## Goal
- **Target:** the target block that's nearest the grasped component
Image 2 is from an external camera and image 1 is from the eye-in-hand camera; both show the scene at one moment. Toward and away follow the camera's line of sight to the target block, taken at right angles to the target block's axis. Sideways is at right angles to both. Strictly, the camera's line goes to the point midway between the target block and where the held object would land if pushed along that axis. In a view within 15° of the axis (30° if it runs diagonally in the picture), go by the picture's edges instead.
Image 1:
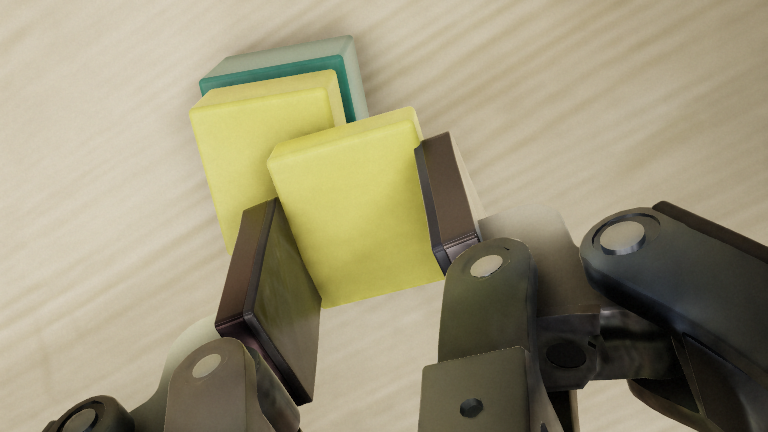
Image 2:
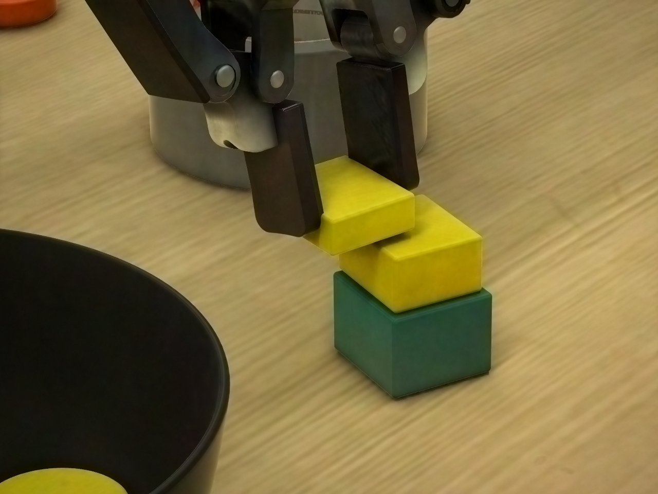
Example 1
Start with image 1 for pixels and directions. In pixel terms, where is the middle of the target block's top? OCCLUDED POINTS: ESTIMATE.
(274, 176)
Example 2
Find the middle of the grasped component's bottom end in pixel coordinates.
(368, 199)
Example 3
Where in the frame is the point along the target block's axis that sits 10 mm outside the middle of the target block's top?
(264, 195)
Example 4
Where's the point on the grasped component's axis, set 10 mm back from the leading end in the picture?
(364, 218)
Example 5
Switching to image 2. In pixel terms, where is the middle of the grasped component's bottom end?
(339, 222)
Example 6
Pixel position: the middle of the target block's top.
(409, 224)
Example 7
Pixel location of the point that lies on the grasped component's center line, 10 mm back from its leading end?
(339, 189)
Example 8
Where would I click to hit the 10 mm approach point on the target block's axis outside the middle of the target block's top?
(409, 191)
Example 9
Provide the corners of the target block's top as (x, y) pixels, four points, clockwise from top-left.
(336, 213), (423, 192), (484, 236), (394, 259)
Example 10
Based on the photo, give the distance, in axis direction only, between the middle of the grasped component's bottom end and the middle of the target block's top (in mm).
2 mm
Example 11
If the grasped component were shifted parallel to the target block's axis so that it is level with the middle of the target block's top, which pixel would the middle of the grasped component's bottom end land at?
(339, 229)
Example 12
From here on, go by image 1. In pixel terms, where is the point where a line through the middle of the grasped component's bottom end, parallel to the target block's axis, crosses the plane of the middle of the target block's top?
(369, 195)
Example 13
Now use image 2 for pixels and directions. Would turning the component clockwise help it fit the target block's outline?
Yes.
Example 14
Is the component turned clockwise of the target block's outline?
No.
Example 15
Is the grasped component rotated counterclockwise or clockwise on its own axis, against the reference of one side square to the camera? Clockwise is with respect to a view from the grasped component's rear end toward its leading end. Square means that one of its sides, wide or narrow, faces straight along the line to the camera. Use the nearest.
counterclockwise
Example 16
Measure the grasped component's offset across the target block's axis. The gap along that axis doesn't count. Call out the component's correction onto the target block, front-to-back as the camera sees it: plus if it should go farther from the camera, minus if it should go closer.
+3 mm
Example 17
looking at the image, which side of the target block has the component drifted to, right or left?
left
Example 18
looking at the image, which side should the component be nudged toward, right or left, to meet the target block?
right
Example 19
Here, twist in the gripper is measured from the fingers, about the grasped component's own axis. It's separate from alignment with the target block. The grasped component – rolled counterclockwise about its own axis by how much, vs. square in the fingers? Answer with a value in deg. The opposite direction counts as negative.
-6
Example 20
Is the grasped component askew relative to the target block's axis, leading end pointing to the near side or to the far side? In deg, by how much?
far side, 1°
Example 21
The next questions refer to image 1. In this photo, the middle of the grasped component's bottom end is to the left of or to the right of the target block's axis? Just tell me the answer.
right
